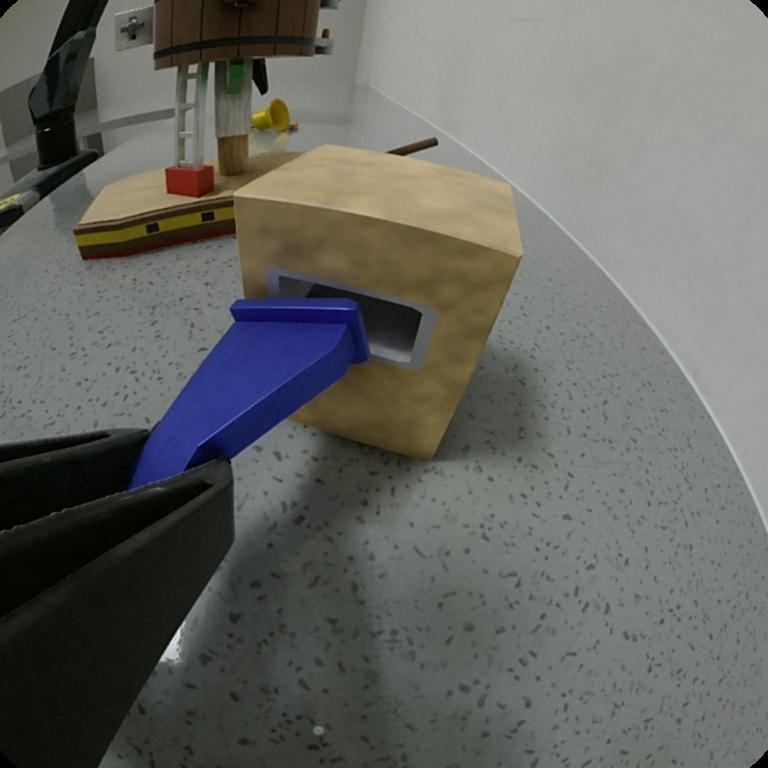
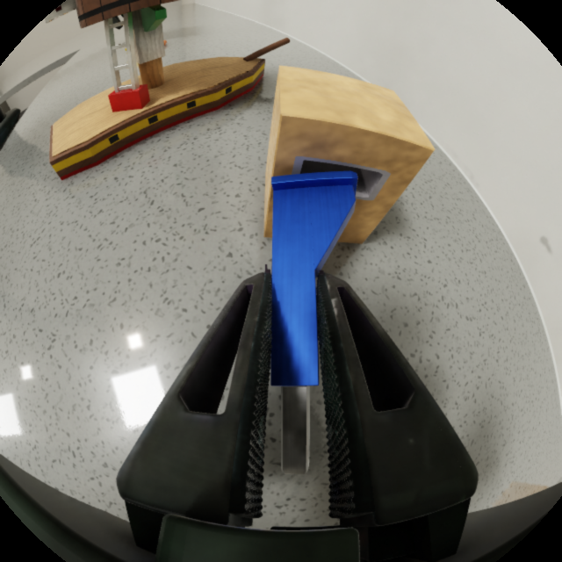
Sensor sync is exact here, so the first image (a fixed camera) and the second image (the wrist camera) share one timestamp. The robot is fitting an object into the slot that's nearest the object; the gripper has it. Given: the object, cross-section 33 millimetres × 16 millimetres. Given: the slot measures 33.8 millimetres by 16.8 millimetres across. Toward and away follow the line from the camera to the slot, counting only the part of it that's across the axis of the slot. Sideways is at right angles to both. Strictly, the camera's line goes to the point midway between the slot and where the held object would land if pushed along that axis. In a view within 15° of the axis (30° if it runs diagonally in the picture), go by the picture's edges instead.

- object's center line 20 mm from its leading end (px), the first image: (262, 385)
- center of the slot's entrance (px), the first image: (345, 320)
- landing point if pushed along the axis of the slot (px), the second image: (314, 181)
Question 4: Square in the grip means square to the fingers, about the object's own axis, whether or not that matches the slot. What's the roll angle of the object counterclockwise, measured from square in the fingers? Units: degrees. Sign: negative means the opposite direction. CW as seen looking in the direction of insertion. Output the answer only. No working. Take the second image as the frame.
6.6
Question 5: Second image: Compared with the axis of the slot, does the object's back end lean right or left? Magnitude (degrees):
1.1 degrees left
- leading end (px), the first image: (301, 324)
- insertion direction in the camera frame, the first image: [0.25, -0.71, 0.66]
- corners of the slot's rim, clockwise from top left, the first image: (278, 275), (423, 310), (408, 364), (281, 329)
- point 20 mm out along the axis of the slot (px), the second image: (347, 218)
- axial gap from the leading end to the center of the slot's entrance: 2 mm
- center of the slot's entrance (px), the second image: (339, 180)
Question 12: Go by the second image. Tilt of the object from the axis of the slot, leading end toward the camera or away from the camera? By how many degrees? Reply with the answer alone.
0.8 degrees toward
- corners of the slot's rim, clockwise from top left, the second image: (303, 159), (383, 173), (368, 198), (295, 189)
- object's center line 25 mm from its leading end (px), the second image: (320, 238)
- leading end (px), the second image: (315, 185)
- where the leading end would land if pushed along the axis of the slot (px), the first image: (305, 319)
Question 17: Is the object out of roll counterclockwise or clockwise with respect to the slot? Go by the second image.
counterclockwise
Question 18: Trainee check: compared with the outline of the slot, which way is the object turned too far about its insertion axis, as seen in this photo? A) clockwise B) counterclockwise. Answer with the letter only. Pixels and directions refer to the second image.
B
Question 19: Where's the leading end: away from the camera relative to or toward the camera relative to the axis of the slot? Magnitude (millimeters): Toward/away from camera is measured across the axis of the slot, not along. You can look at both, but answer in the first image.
6 mm away
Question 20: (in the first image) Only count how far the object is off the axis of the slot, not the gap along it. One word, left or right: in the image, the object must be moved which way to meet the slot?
right
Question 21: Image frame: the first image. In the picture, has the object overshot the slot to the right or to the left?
It has overshot to the left.
